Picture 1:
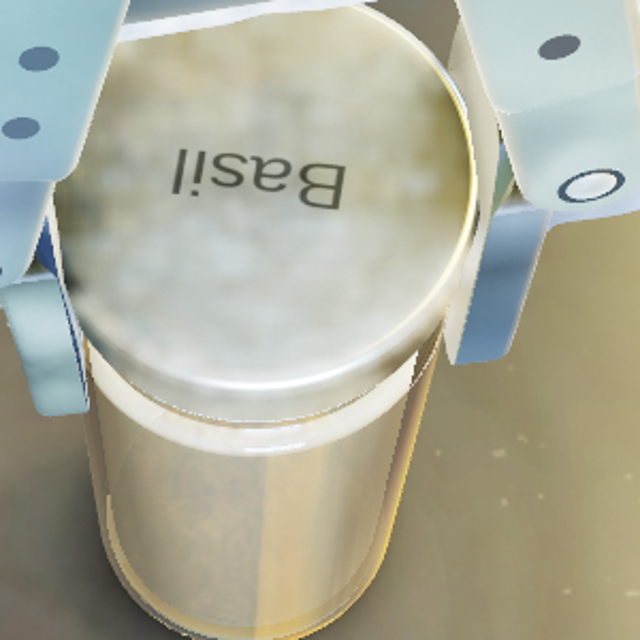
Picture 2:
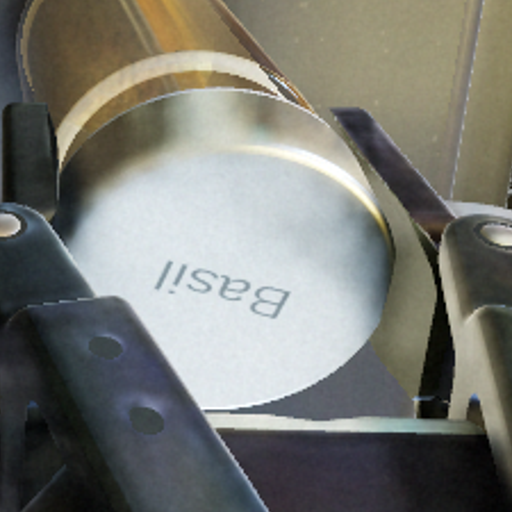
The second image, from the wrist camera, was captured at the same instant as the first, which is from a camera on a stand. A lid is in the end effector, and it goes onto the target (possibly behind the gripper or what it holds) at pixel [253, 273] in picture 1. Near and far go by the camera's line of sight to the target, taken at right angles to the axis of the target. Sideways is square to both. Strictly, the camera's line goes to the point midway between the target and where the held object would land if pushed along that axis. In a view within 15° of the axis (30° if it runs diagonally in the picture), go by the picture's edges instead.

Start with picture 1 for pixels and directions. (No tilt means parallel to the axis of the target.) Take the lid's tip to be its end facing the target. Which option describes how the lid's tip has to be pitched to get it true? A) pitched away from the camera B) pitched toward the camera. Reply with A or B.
B
